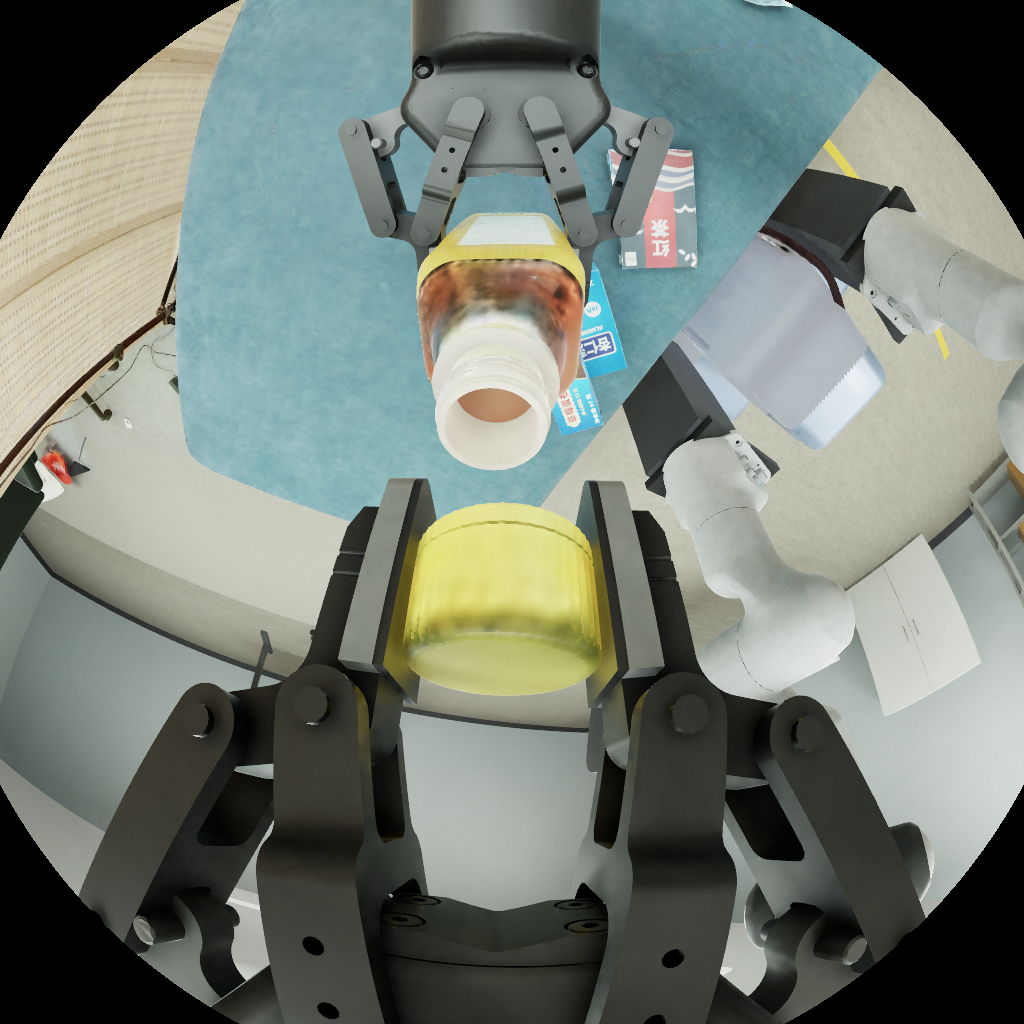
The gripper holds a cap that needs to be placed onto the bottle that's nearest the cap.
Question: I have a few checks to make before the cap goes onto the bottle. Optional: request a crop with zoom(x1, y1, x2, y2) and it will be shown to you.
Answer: zoom(220, 170, 750, 700)
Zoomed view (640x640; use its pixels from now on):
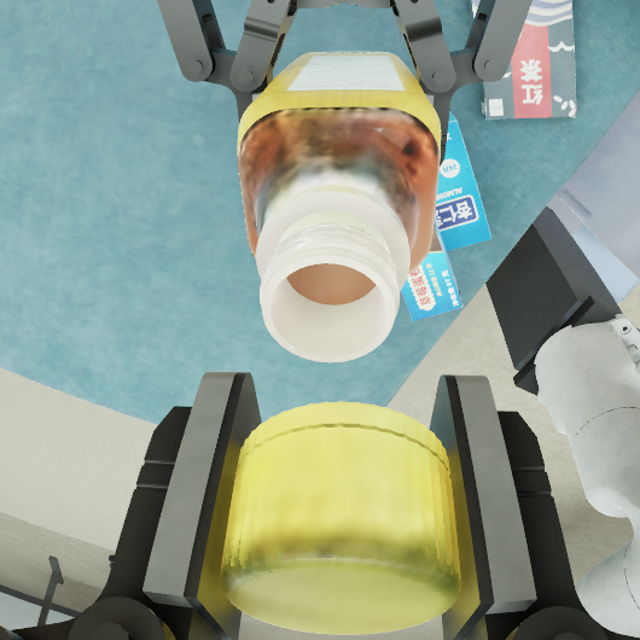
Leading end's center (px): (343, 469)
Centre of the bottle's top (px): (328, 313)
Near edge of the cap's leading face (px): (350, 398)
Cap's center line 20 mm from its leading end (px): (340, 597)
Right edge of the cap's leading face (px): (445, 473)
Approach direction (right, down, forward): [0.02, -0.75, 0.67]
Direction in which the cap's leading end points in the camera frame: [0.01, -0.75, 0.66]
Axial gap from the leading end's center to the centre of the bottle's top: 31.1 mm
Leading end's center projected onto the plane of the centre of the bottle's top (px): (348, 335)
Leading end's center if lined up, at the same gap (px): (316, 447)
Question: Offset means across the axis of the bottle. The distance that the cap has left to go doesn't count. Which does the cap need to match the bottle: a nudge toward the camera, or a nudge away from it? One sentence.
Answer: It needs a nudge toward the camera.
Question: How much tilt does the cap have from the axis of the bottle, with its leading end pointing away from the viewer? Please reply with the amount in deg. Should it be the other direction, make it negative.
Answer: 0
